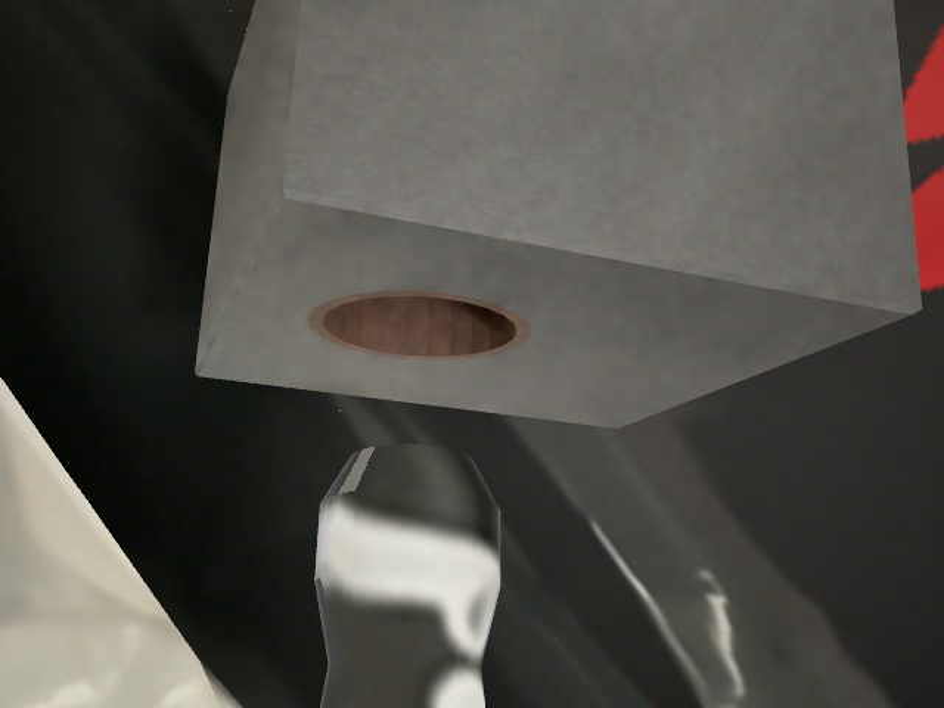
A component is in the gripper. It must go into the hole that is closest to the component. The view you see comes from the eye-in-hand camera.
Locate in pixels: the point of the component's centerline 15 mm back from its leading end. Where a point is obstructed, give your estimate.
(407, 596)
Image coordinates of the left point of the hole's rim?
(322, 323)
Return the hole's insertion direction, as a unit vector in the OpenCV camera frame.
[0.04, -0.96, 0.28]
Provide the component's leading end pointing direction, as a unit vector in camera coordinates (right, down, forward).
[0.01, -0.93, 0.37]
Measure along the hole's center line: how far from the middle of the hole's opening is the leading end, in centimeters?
1.5 cm
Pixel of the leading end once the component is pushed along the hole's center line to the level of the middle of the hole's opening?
(418, 334)
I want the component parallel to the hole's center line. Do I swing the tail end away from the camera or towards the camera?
away
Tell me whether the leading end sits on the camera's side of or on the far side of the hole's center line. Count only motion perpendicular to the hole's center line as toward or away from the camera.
far side
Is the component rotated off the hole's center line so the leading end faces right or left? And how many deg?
1° left
